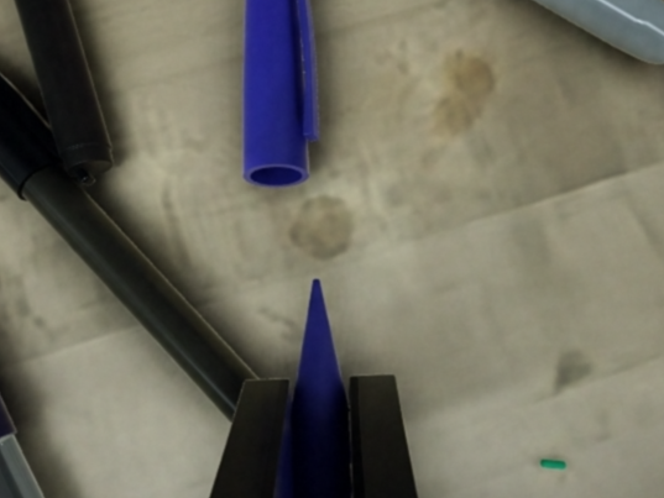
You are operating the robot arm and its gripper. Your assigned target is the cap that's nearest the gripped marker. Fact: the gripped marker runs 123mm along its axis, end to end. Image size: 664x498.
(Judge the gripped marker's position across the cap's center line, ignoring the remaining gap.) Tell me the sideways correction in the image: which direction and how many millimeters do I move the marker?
Left, 6.0 mm
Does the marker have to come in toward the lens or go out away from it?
out
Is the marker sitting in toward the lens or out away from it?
in
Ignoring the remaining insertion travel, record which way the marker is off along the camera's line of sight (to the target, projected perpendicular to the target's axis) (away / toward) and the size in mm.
Toward, 9.5 mm
